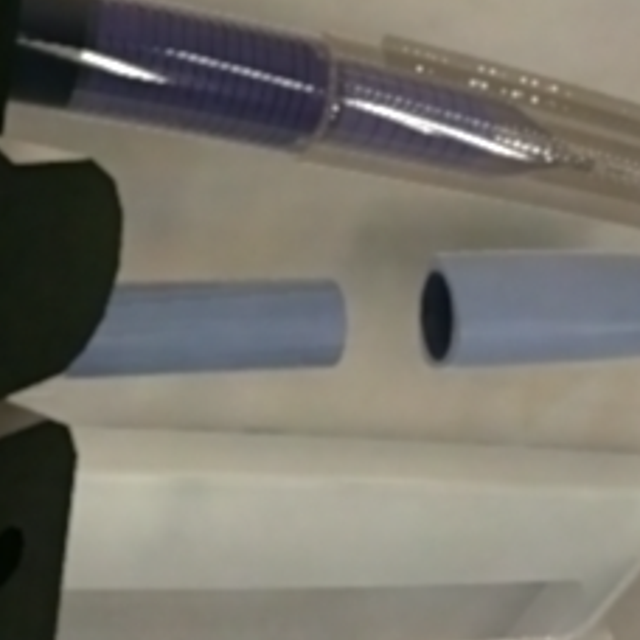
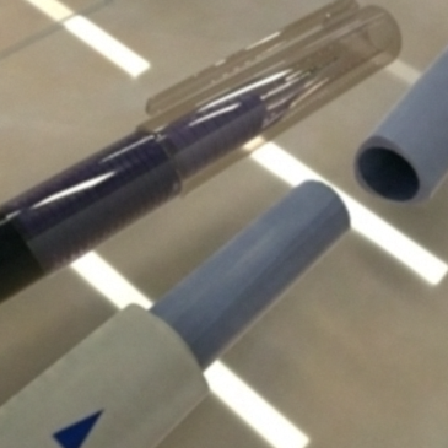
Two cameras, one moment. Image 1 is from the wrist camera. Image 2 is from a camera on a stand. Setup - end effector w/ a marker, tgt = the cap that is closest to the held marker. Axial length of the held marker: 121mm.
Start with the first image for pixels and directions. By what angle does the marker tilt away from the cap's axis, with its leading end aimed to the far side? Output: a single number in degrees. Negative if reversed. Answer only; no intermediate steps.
+7
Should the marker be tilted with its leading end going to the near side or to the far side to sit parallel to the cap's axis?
near side
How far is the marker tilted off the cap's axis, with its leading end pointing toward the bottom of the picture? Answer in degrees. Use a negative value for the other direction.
0
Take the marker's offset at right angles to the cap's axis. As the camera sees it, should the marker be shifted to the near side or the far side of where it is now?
the far side
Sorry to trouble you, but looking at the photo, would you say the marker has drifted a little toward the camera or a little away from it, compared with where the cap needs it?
toward
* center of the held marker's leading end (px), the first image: (329, 322)
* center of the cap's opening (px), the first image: (436, 316)
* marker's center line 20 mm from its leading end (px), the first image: (135, 328)
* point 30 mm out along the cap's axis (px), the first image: (159, 327)
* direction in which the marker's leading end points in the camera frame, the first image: [0.97, -0.04, 0.25]
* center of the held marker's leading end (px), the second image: (322, 208)
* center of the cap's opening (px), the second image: (388, 174)
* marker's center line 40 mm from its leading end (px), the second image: (73, 433)
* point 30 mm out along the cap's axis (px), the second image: (268, 326)
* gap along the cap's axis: 13.5 mm
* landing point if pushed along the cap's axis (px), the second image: (373, 147)
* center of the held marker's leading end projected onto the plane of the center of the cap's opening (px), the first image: (453, 317)
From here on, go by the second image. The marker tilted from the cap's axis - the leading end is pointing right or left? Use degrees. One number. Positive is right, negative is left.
+7
